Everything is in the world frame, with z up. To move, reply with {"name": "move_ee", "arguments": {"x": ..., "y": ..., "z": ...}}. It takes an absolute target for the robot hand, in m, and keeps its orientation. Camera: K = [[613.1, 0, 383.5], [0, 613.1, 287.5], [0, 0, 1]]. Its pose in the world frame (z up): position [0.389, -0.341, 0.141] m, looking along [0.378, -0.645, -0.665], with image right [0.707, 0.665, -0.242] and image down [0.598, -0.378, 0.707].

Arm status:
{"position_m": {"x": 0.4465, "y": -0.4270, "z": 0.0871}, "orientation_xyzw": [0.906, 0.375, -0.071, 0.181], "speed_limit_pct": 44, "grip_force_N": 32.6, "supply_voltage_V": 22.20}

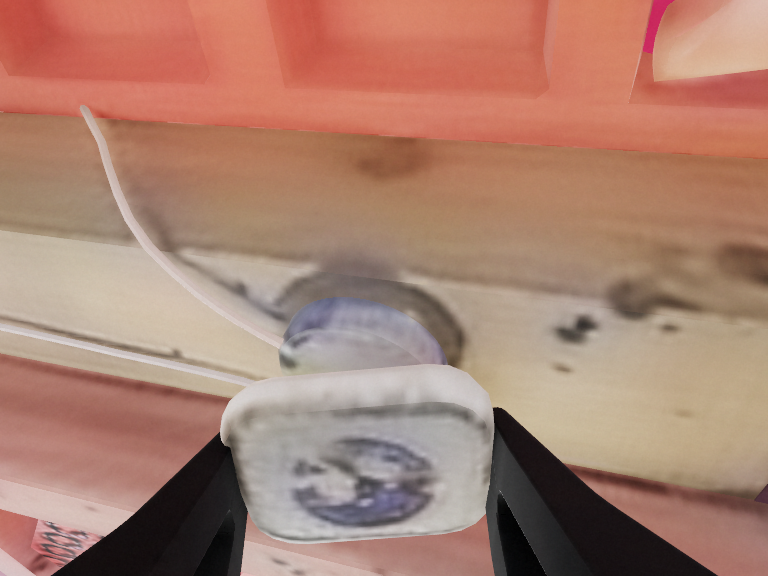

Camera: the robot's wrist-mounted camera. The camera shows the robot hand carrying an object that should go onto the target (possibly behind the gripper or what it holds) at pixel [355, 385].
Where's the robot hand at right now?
{"x": 0.4465, "y": -0.4270, "z": 0.0871}
